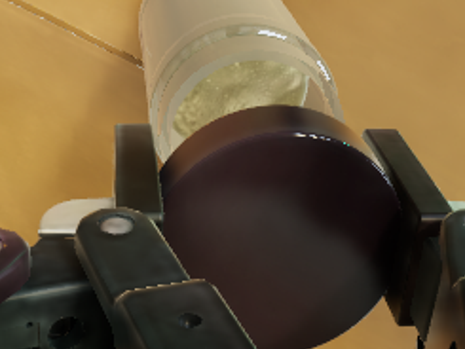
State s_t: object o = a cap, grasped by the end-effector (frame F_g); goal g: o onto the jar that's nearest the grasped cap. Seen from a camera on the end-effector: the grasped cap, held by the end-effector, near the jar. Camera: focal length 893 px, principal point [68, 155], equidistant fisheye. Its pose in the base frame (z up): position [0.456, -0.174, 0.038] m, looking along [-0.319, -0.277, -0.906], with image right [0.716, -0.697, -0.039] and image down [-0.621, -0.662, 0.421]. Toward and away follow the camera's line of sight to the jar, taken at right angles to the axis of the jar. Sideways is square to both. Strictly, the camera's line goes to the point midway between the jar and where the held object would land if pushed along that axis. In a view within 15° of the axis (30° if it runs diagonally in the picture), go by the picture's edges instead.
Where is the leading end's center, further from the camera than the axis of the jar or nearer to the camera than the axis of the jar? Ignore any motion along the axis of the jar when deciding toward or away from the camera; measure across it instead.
further

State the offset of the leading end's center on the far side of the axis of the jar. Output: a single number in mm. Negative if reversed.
2.7

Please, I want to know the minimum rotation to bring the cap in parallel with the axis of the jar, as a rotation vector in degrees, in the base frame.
[0, 0, 0]

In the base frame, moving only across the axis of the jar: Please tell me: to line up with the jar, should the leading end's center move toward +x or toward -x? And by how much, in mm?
3.2 mm +x

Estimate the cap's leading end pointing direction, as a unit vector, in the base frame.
[0.00, 0.00, -1.00]

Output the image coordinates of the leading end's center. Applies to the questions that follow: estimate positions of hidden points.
[268, 219]

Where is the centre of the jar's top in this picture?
[254, 140]

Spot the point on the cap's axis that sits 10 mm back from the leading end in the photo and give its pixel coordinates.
[277, 248]

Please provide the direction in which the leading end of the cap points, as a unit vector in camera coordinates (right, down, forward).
[0.04, -0.42, 0.91]

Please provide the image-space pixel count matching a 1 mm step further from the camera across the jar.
4.4

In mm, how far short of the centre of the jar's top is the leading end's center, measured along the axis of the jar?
27.1 mm

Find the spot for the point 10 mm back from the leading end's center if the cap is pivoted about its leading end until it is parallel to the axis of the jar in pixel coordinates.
[277, 248]

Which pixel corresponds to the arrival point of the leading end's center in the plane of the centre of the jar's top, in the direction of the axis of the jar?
[247, 155]

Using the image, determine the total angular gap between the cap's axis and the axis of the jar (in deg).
0
